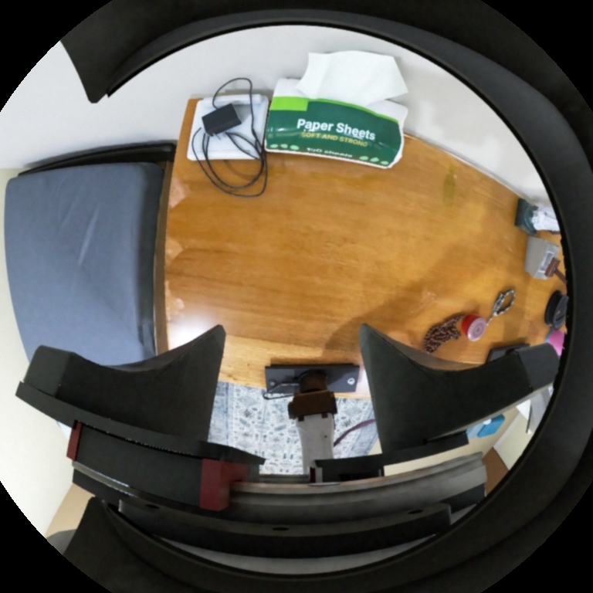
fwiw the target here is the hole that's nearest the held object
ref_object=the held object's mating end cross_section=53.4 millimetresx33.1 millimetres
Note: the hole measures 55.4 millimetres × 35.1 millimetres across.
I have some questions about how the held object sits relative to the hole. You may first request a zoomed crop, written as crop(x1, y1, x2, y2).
crop(493, 220, 593, 320)
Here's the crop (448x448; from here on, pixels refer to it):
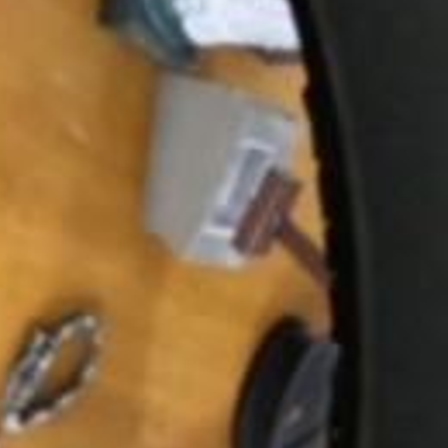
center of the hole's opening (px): (240, 189)
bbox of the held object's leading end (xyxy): [227, 165, 290, 244]
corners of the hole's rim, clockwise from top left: (244, 144), (270, 151), (235, 230), (208, 226)
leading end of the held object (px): (259, 206)

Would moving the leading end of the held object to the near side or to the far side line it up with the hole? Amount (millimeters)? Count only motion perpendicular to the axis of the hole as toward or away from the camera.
Unclear from this view: somewhere between 3.0 mm to the far side and 22.0 mm to the far side. A closer look or another angle would help.
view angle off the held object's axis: 66 deg
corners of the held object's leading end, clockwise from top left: (267, 165), (290, 168), (251, 244), (227, 243)

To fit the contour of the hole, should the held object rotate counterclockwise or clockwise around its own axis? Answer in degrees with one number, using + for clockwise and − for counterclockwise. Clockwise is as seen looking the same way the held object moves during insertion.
1

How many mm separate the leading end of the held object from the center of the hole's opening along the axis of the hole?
Hard to tell at this size: roughly 6 to 83 mm. A closer look would help.

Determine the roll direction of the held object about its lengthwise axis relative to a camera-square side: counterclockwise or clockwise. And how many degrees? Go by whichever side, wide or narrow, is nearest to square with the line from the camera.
counterclockwise, 16 deg
